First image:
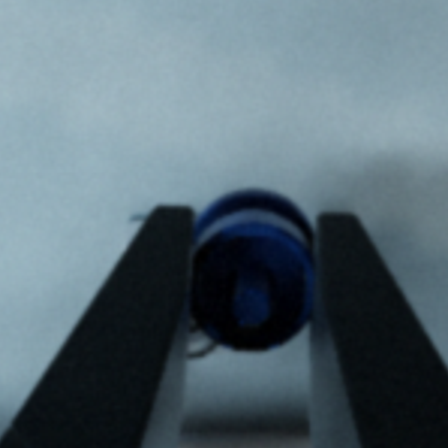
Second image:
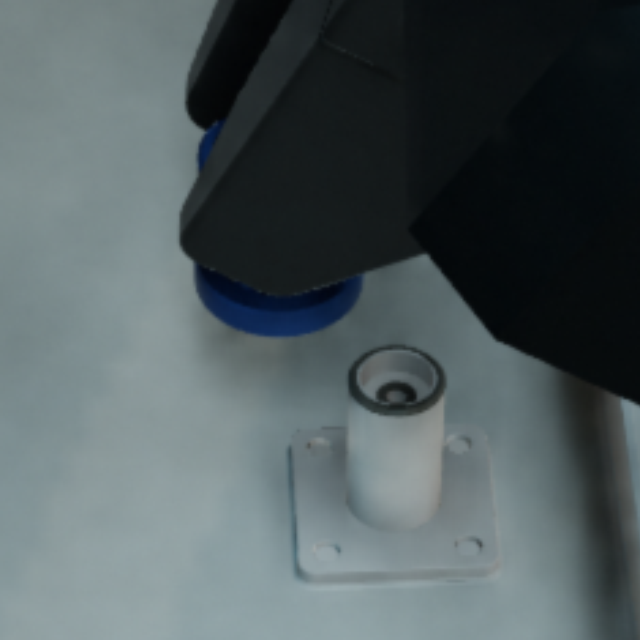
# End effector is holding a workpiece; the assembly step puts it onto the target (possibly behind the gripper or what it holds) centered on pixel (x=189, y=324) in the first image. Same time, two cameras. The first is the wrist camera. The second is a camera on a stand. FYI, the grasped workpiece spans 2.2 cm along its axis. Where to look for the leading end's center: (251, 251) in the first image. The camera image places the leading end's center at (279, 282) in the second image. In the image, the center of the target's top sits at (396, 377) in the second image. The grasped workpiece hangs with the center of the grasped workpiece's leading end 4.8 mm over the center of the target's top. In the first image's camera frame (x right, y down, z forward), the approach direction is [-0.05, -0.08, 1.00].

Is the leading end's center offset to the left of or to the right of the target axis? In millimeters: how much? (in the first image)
6 mm right
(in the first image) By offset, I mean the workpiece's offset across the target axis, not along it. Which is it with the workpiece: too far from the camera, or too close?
Too close to the camera, 10 mm.
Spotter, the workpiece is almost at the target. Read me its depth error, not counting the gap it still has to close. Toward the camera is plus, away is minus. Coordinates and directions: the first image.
+10 mm
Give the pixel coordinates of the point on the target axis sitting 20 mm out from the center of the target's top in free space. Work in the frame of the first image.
(180, 386)
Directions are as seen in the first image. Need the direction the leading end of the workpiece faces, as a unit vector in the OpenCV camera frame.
[-0.06, -0.07, 1.00]
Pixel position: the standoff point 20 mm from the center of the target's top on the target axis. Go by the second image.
(402, 206)
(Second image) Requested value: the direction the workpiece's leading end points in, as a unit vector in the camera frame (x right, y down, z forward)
[-0.11, 0.71, 0.70]
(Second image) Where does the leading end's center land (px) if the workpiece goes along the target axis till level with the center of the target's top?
(279, 321)
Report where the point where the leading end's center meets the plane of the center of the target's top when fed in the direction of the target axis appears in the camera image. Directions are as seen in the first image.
(251, 240)
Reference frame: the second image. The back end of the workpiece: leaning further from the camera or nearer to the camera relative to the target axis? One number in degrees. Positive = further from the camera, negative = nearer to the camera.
0
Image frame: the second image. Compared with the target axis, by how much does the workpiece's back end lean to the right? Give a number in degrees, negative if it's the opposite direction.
0
